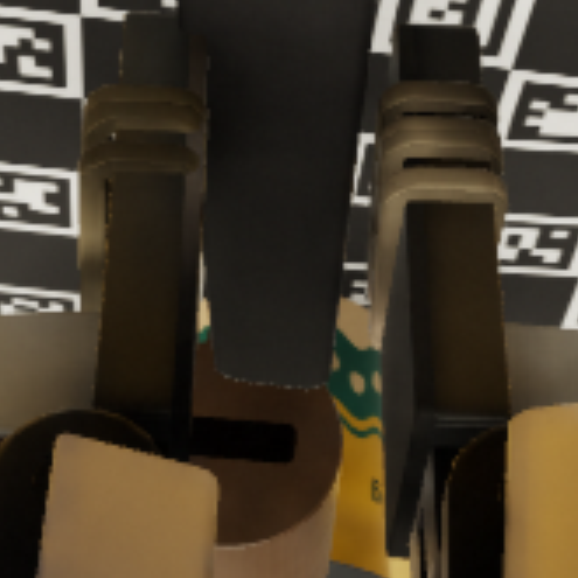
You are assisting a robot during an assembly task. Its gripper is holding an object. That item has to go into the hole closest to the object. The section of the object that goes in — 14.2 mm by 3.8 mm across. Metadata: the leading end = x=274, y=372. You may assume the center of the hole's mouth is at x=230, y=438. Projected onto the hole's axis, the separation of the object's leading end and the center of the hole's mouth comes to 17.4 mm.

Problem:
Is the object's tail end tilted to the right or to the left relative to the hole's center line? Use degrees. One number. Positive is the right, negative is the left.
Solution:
0
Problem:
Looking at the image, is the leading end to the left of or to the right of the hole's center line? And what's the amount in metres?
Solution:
Right, 0.005 m
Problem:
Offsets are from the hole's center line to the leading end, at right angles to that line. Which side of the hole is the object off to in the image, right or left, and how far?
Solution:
Right, 5 mm
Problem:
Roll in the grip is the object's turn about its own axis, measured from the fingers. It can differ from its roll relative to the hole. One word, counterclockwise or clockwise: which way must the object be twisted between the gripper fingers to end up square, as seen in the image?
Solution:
counterclockwise
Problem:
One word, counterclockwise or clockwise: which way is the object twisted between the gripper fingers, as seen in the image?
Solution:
clockwise
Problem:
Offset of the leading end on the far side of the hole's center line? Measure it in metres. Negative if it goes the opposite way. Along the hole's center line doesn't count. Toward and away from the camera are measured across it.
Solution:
0.001
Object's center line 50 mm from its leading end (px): x=278, y=132
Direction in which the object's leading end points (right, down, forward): [-0.05, 0.52, 0.86]
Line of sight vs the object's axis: 24 degrees
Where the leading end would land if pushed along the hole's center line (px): x=272, y=434
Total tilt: 1 degree
